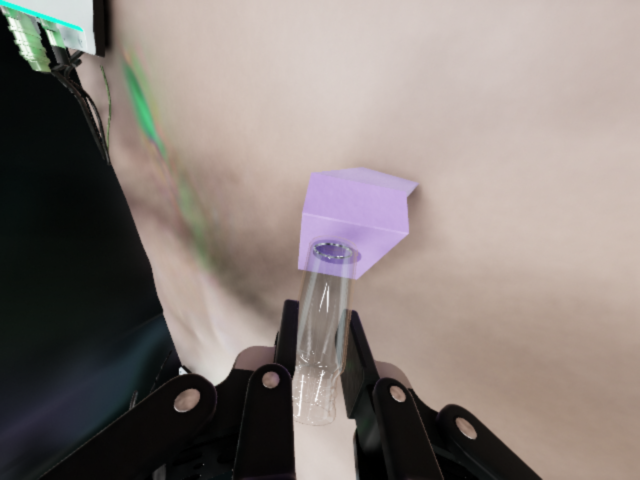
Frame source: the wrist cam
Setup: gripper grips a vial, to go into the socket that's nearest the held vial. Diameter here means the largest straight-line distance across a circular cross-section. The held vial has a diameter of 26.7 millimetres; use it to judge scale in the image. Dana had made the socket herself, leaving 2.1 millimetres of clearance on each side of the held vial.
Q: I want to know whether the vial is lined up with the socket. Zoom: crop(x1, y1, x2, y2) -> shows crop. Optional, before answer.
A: crop(200, 90, 590, 480)
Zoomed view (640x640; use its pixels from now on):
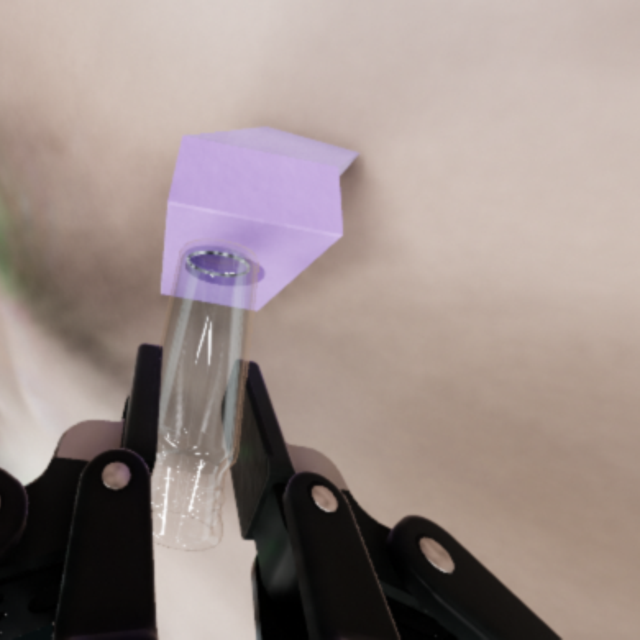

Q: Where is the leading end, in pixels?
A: (219, 253)

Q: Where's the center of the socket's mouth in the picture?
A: (224, 271)

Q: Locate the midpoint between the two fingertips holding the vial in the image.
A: (192, 377)

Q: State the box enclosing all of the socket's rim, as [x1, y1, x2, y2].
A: [185, 253, 265, 286]

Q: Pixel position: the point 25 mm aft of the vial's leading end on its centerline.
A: (207, 328)

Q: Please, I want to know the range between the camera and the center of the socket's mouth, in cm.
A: 12.6 cm

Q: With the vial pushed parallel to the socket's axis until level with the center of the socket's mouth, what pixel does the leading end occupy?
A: (220, 250)

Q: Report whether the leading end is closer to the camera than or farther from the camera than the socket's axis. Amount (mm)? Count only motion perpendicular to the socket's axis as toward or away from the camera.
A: 17 mm closer

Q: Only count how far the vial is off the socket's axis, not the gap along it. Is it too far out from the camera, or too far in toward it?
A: Too far in toward the camera, 17 mm.

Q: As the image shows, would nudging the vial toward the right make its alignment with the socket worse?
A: No

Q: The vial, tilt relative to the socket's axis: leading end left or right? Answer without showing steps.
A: Right

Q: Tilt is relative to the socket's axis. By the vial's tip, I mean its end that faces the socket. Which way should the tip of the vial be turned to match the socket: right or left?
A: Left

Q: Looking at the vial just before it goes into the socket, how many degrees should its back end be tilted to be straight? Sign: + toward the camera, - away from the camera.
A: +4°

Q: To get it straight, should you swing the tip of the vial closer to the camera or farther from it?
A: farther

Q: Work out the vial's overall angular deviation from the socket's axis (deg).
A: 5
